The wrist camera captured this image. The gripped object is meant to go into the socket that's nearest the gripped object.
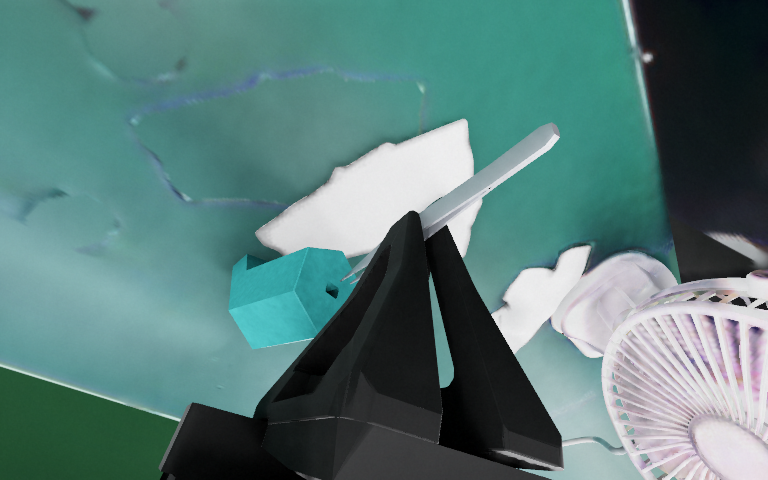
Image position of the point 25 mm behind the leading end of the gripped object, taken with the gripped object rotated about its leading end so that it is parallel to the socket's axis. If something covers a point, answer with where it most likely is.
[387, 270]
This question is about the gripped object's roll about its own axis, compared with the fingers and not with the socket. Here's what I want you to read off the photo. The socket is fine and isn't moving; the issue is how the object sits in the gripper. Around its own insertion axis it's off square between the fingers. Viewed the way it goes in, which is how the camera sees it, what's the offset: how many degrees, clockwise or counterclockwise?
9.5 degrees counterclockwise
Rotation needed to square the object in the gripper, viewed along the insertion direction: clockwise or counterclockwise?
Clockwise
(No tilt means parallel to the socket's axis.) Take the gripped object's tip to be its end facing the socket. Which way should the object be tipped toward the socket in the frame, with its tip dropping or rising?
rising
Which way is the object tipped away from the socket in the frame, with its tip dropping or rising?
dropping
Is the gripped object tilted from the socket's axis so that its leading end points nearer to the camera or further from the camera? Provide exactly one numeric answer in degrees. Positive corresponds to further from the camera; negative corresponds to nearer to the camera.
18.8
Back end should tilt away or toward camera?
away
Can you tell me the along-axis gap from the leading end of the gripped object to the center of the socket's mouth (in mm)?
2.9
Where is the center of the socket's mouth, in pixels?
[332, 289]
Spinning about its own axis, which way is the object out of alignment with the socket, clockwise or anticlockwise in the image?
It's out anticlockwise.
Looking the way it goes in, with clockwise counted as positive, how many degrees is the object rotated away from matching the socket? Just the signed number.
-9.5
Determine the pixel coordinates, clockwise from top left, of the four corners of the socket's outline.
[328, 280], [339, 288], [336, 299], [325, 291]
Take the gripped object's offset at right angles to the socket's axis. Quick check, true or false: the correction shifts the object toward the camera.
True
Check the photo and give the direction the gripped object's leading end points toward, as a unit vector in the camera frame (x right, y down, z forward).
[-0.53, 0.41, 0.74]
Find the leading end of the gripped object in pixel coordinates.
[345, 282]
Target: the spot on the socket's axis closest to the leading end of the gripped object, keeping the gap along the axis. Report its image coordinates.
[336, 288]
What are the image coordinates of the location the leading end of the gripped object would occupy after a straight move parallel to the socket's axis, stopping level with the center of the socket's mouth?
[340, 283]
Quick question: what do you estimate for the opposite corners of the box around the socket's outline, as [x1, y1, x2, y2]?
[325, 280, 339, 299]
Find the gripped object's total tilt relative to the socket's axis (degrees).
21.5
